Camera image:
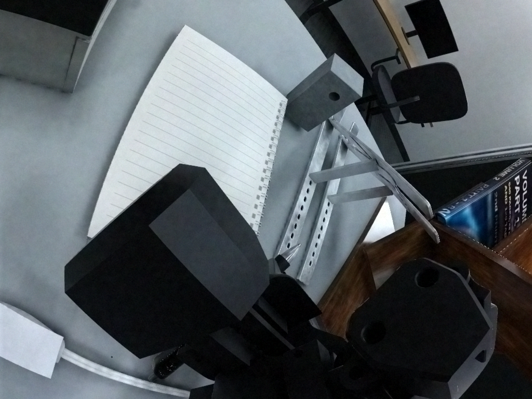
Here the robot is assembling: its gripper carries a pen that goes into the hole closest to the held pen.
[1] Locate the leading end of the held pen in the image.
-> x=301, y=243

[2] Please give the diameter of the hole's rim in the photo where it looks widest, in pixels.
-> 11

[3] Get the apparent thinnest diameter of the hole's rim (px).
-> 8

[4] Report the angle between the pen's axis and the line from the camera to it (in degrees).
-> 75

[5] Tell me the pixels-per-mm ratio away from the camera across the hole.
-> 0.7

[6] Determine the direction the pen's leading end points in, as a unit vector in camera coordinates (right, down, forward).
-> [0.71, -0.64, 0.28]

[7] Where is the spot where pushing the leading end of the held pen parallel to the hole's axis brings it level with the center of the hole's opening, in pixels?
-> x=336, y=97

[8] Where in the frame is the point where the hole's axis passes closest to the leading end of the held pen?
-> x=297, y=242

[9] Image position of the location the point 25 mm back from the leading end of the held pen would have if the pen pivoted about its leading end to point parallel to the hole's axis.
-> x=291, y=277

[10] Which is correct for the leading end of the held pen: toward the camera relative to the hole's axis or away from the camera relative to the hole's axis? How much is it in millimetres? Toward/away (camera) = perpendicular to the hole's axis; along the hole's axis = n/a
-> 0.8 mm away

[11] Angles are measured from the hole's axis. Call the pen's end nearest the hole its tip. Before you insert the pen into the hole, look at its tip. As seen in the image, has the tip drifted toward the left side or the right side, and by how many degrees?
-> The right side, 28 degrees

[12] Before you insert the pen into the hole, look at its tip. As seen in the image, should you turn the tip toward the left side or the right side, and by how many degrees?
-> The left side, 28 degrees
